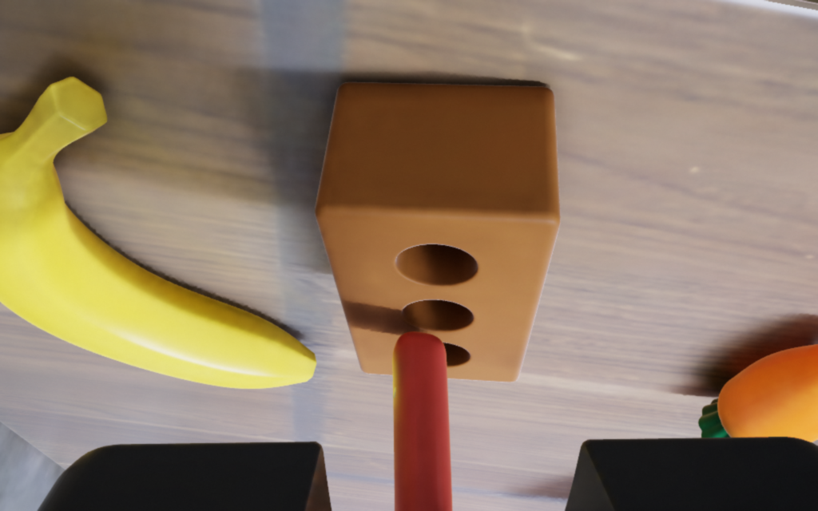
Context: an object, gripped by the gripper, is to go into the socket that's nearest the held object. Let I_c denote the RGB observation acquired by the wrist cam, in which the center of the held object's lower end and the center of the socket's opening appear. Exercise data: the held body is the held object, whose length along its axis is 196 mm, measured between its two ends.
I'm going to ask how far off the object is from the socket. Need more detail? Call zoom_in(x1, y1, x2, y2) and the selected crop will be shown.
zoom_in(250, 170, 580, 500)
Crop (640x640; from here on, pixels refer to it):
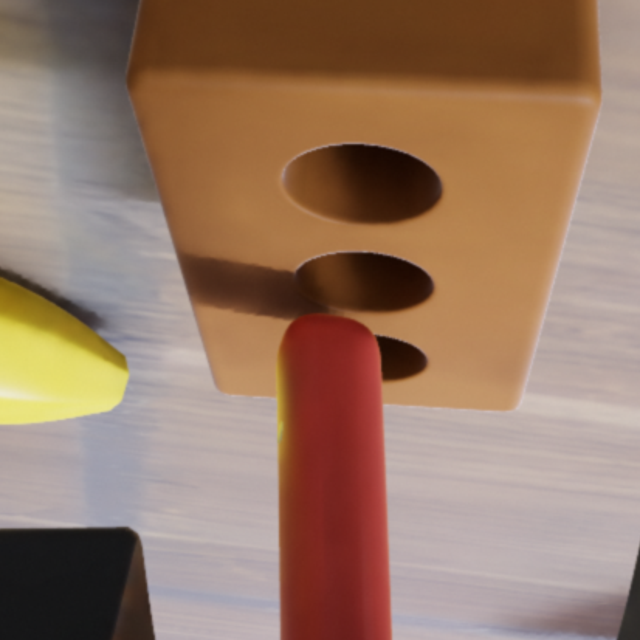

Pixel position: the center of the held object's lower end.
(327, 327)

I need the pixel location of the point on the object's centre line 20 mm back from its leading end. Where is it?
(319, 449)

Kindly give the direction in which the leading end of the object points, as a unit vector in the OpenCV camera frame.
[0.06, -0.75, 0.66]

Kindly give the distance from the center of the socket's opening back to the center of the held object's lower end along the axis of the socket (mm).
4.2

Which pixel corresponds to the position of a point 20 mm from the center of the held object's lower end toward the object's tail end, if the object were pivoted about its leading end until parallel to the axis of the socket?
(316, 459)

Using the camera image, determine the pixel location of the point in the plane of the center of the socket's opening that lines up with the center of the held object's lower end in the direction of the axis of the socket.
(329, 302)

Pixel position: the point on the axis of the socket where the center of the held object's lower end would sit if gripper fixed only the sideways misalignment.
(361, 310)

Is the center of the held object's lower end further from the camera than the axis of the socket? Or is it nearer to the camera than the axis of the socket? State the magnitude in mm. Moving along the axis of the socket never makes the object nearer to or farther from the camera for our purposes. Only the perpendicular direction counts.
6.9 mm further

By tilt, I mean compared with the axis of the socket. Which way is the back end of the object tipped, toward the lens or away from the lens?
Toward the lens
